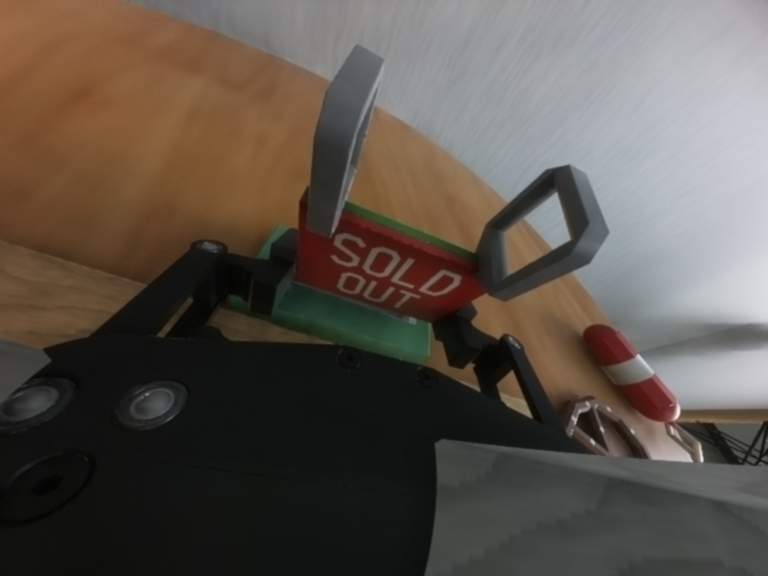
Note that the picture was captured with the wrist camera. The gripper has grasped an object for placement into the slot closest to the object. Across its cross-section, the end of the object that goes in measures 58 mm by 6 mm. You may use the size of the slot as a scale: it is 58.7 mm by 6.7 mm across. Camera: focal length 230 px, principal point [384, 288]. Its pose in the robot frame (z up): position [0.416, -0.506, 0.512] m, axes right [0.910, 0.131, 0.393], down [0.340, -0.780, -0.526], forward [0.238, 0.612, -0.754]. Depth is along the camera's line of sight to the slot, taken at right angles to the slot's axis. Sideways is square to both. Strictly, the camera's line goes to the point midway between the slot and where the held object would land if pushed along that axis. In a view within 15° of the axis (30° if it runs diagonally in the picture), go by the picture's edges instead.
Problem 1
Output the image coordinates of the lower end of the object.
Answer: [369, 297]
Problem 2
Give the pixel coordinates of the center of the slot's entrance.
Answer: [351, 295]
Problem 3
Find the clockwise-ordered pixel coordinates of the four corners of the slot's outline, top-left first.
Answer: [287, 265], [410, 309], [409, 321], [280, 277]
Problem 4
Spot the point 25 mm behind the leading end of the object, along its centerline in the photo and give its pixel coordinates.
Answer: [391, 268]
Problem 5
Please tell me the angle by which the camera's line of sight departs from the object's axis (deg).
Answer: 28
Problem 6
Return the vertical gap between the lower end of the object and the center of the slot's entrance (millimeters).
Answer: 8
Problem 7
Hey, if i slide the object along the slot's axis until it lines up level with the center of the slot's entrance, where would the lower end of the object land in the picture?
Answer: [363, 307]
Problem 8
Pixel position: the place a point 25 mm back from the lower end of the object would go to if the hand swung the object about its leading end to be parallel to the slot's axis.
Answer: [395, 260]
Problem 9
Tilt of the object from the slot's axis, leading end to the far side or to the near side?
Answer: far side
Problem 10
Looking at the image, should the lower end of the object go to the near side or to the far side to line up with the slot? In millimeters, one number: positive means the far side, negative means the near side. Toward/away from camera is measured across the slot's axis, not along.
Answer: 2
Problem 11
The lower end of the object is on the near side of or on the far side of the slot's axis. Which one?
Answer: near side
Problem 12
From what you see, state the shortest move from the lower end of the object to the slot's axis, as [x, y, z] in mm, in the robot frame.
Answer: [-6.5, 3.8, 0.0]
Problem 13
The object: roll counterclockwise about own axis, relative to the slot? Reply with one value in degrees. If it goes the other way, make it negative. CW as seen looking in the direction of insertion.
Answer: 1
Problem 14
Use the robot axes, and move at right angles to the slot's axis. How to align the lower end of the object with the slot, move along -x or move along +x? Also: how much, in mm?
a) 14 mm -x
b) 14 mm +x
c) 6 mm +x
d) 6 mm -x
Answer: d
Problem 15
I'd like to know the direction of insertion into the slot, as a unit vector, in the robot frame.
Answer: [0.00, 0.00, -1.00]
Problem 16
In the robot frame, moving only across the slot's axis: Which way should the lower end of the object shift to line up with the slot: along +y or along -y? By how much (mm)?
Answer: 4 mm +y
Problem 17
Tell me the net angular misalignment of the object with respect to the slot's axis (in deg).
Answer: 9
